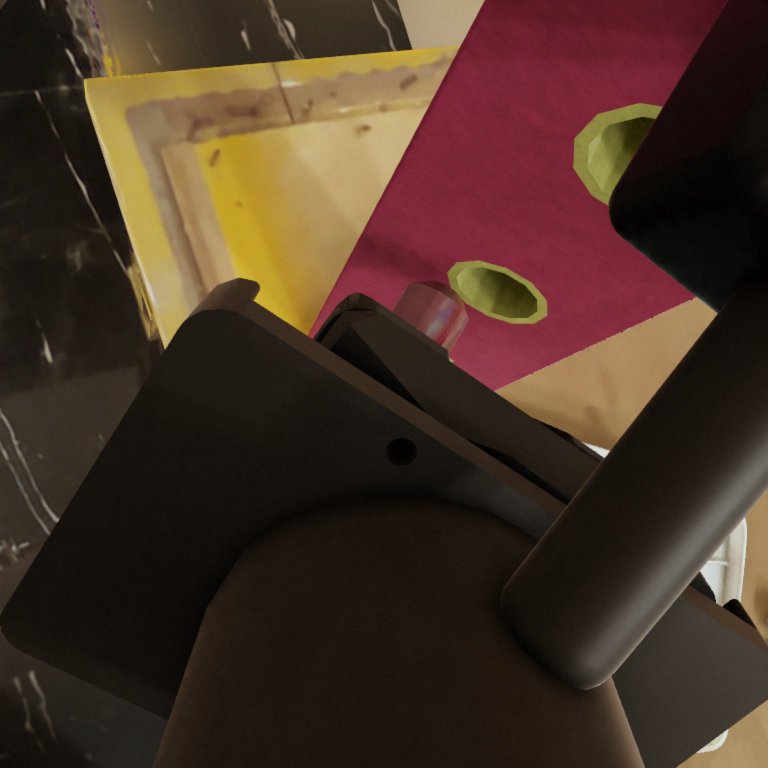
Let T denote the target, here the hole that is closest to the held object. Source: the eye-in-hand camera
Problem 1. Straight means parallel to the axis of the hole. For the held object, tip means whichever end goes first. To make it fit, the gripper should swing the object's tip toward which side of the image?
Left
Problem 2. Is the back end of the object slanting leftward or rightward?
It slants leftward.
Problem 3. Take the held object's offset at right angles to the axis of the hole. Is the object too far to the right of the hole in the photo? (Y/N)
N
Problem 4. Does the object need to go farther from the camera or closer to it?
Farther from the camera, by 1.8 mm.
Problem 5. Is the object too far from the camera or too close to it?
Too close to the camera, by 1.8 mm.
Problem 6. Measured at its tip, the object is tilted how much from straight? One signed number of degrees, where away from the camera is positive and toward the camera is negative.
-8.1°
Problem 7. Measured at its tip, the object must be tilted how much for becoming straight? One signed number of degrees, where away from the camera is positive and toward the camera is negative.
+8.1°
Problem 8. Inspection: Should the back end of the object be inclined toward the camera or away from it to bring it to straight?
The back end should be inclined 8.1° toward the camera.
